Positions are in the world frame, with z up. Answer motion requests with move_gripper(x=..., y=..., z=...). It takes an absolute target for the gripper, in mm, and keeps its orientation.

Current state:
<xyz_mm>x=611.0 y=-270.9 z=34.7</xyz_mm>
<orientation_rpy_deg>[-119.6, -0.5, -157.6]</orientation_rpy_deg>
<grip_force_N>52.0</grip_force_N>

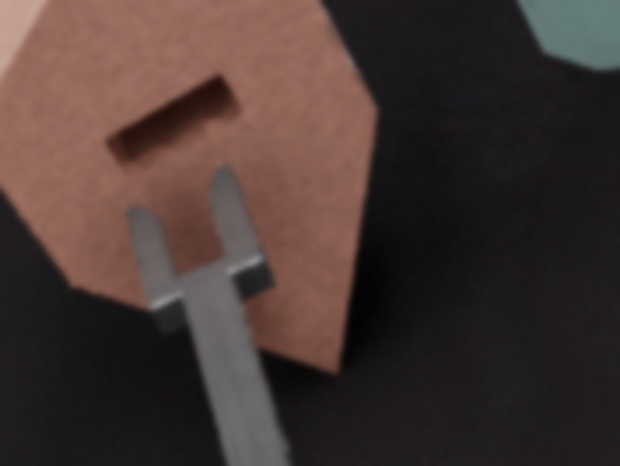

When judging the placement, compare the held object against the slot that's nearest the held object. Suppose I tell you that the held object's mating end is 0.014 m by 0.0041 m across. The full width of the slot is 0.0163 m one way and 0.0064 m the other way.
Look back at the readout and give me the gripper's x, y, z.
x=611.0 y=-270.9 z=34.7
